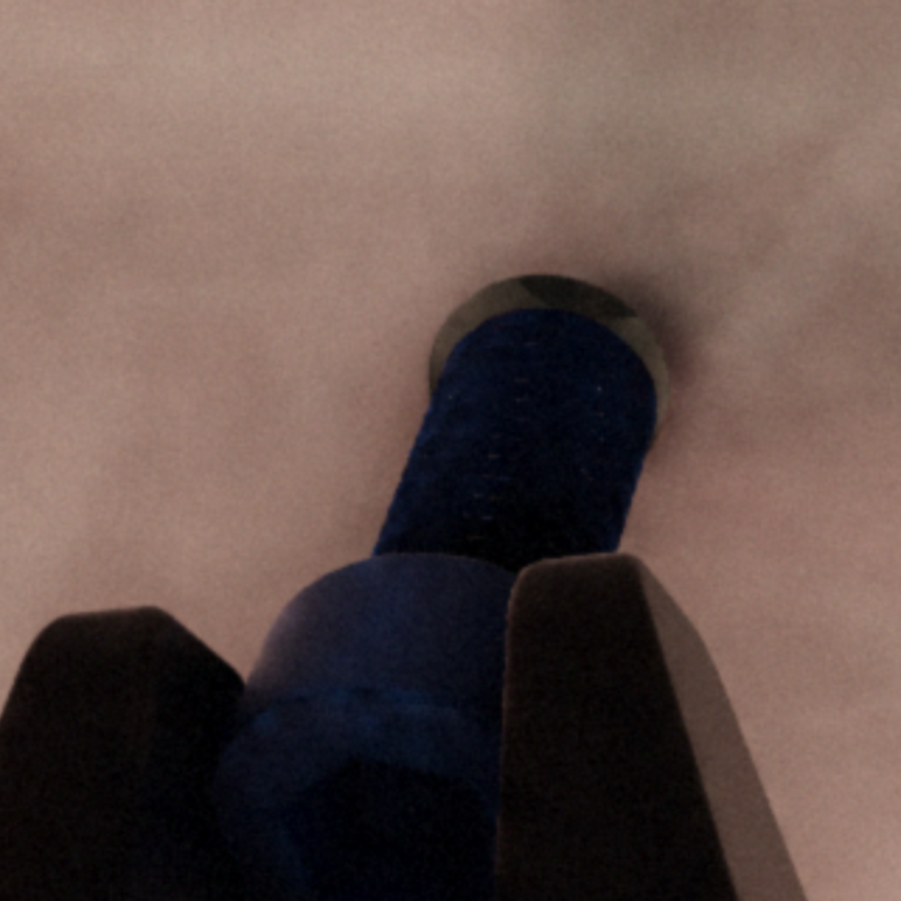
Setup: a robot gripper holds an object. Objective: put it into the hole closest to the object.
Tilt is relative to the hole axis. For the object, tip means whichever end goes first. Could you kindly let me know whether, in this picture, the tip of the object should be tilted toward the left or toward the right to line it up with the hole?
The tip should be tilted toward the left.
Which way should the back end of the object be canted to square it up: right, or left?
It should be canted right.
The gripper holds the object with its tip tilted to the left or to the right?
The tip is tilted to the right.
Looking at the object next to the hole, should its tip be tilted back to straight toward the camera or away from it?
Its tip should be tilted back away from the camera.
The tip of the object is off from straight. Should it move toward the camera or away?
away
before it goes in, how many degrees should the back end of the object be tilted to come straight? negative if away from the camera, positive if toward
+3.9°
